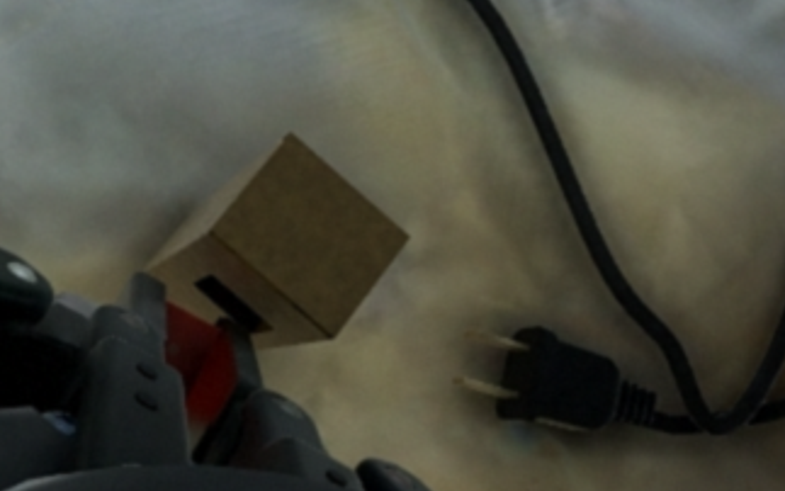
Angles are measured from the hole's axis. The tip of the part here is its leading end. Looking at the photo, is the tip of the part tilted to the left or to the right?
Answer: To the left.

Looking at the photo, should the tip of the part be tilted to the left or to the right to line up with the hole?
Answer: To the right.

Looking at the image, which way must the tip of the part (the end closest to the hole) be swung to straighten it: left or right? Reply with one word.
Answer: right

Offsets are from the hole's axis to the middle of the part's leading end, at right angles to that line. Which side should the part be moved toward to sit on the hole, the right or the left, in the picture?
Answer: right

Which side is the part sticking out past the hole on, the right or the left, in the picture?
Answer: left

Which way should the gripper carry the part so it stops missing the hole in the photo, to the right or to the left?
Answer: It should carry it to the right.

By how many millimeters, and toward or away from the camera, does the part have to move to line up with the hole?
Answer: 6.1 mm away from the camera.

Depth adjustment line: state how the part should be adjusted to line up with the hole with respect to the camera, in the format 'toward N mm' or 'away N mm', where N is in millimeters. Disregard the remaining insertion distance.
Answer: away 6.1 mm
